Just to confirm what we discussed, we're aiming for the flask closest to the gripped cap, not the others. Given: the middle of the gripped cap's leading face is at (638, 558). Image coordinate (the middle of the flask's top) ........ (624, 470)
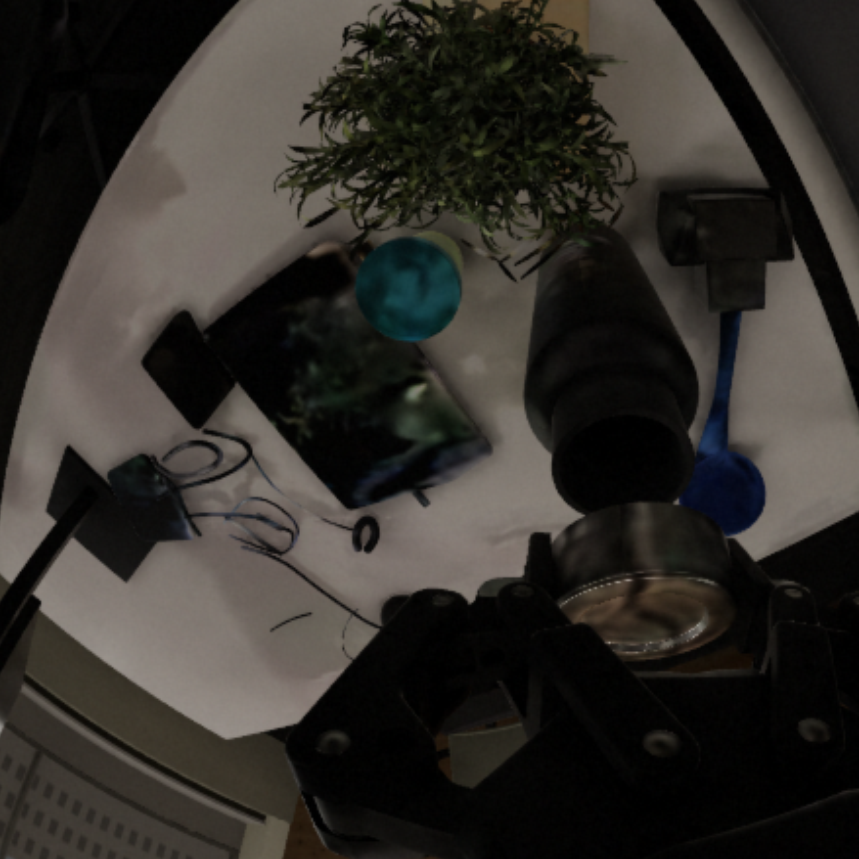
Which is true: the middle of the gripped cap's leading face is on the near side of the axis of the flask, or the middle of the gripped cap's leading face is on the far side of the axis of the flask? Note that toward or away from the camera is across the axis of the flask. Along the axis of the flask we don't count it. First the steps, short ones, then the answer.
Leading end at (638, 558), flask at (624, 470)
Gap along the axis ≈ 26.4 mm
Pushed straight on, it lands at (629, 502)
Its miss has a component of 32.6 px to the far side
Scale that way ≈ 2.26 px/mm
Offset = 32.6 / 2.26 = 14.4 mm
Answer: Far side

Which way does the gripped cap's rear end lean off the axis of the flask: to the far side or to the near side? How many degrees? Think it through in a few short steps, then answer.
Leading end at (638, 558)
20 mm back along its center line: (643, 615)
If it were straight, that would be at (645, 609)
The difference has a component of 6.3 px to the far side
At about 2.03 px/mm, that's 6.3 / 2.03 = 3.1 mm
Its rear end leans asin(3.1 / 20) = 9° that way, so its leading end points to the near side
Answer: Far side, 9°
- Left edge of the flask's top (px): (552, 482)
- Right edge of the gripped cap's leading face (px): (726, 546)
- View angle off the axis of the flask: 38°
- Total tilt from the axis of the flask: 9°
